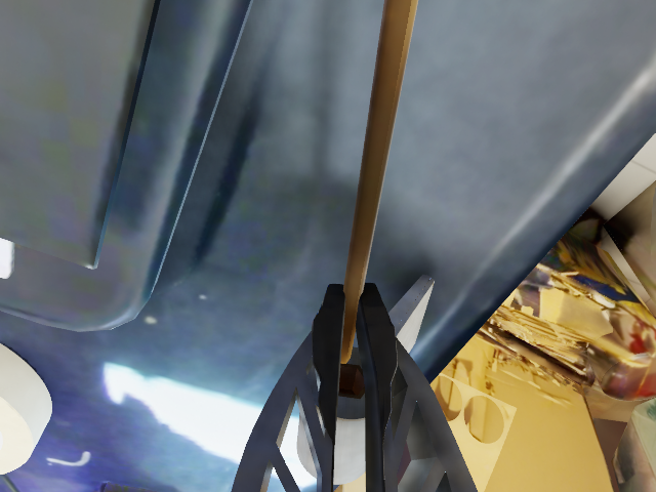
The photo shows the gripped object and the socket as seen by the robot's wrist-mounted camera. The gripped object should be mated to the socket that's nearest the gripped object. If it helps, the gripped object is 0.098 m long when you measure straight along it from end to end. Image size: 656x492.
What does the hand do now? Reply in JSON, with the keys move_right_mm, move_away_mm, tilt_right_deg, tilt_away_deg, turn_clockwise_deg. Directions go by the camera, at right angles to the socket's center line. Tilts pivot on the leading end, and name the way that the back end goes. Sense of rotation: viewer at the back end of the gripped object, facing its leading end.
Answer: {"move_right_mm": 2.8, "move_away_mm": -5.3, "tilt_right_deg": 0, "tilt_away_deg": 8, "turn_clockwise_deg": 0}
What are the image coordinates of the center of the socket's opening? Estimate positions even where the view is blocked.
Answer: (347, 379)
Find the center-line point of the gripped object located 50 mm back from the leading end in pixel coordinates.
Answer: (362, 232)
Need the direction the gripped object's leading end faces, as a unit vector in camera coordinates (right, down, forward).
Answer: [-0.07, 0.69, 0.72]
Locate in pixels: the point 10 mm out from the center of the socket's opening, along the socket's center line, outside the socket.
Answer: (352, 357)
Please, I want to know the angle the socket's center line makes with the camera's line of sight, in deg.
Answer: 37°
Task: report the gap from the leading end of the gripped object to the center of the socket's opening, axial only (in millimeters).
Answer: 2.8 mm
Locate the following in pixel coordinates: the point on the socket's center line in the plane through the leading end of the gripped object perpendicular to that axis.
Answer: (348, 373)
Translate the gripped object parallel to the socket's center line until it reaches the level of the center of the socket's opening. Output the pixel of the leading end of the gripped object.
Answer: (341, 363)
